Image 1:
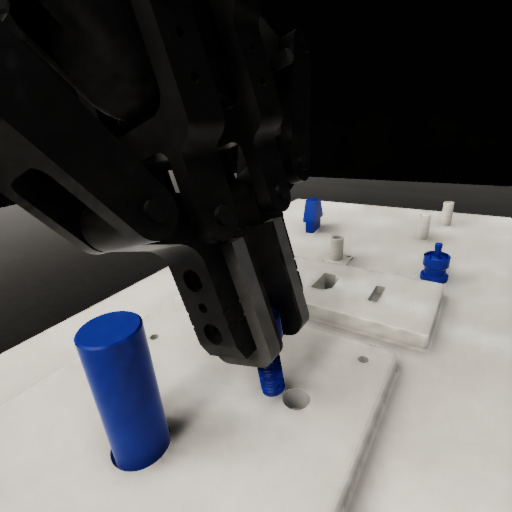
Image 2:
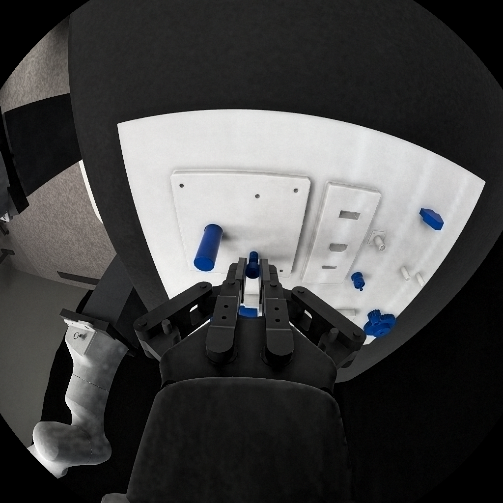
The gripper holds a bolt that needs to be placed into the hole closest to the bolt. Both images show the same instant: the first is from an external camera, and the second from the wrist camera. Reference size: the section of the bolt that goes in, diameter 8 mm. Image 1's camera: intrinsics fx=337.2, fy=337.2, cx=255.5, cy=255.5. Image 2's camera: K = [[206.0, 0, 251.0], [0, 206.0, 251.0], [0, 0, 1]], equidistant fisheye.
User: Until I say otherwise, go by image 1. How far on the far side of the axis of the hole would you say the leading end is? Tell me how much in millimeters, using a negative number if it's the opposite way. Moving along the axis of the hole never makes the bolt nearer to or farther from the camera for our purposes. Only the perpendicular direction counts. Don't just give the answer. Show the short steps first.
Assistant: Image 1: leading end at (273, 388), hole at (296, 398)
Image 2: leading end at (253, 254), hole at (254, 260)
Let g be the gap along the axis, d the offset away from image 1's camera, and s the offset to the right in image 1
s ≈ -7.5 mm
In image 1 it looks 3.1 mm out along the axis: 0.69 g + 0.73 d + 0.03 s = 3.1
In image 2 it looks -5.5 mm out along the axis: 0.7 g - 0.37 d + 0.61 s = -5.5
Solving: g = 0.7 mm, d = 3.9 mm
Answer: 3.9
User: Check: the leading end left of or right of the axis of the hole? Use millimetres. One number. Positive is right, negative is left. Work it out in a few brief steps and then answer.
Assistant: Leading end at (273, 388), hole at (296, 398)
Gap along the axis ≈ 0.7 mm
Pushed straight in, it lands at (273, 389)
Its miss has a component of 22.3 px left
Scale that way ≈ 2.97 px/mm
Offset = 22.3 / 2.97 = 7.5 mm
Answer: -7.5
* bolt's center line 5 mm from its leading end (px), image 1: (271, 376)
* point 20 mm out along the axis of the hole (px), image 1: (295, 349)
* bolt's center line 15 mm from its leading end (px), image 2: (253, 264)
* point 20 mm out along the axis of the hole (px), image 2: (253, 275)
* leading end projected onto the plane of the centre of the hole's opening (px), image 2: (253, 253)
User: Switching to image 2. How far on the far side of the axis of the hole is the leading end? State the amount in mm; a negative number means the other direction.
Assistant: -8.4
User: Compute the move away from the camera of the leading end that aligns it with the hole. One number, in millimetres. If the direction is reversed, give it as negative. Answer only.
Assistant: 8.4
